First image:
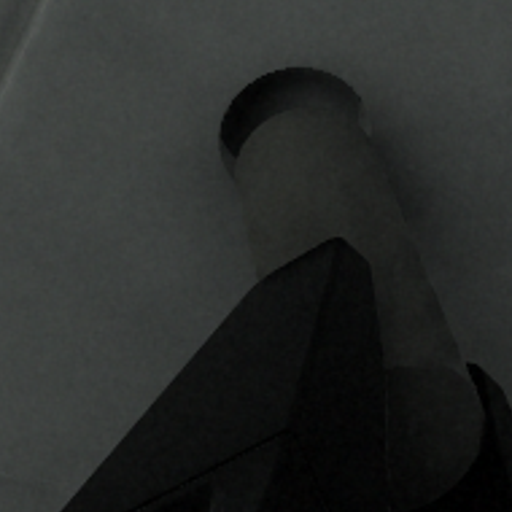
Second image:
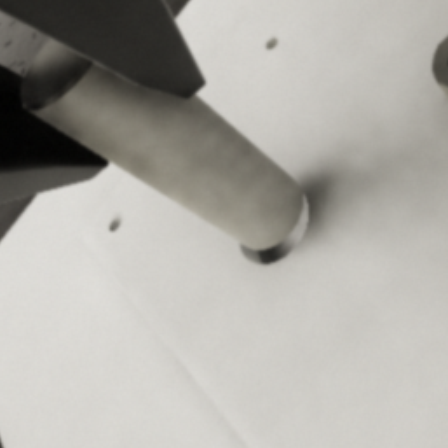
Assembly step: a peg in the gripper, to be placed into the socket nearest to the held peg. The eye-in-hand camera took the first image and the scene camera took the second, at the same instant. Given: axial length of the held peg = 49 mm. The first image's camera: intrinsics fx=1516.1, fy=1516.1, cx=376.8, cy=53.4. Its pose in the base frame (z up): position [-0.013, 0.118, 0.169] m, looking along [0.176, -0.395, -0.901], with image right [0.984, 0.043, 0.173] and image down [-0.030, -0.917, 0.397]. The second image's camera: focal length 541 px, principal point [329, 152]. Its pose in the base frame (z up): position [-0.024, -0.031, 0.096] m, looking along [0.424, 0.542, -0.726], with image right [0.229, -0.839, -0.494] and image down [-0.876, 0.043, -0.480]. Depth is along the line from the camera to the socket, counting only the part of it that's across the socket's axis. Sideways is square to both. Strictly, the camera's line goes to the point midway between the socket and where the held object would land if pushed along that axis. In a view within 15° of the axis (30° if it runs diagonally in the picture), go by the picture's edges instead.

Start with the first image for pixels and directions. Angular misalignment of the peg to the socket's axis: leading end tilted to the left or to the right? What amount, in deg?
1 degree left

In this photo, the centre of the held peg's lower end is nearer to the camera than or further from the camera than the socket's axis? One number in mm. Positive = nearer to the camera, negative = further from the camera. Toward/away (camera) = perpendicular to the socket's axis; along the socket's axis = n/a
-2.2
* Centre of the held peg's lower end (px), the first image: [305, 169]
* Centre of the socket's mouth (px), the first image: [295, 137]
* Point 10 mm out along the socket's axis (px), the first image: [307, 179]
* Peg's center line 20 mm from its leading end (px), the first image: [335, 261]
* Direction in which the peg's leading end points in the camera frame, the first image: [-0.19, -0.39, 0.90]
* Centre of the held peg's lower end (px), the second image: [270, 212]
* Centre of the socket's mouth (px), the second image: [272, 222]
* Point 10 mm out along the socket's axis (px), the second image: [242, 202]
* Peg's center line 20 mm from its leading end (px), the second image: [204, 163]
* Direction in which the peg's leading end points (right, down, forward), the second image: [0.49, 0.50, 0.72]
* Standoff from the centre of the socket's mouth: 3.9 mm
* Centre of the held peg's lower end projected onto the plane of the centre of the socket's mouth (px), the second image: [281, 220]
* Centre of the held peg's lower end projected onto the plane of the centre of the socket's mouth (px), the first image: [301, 153]
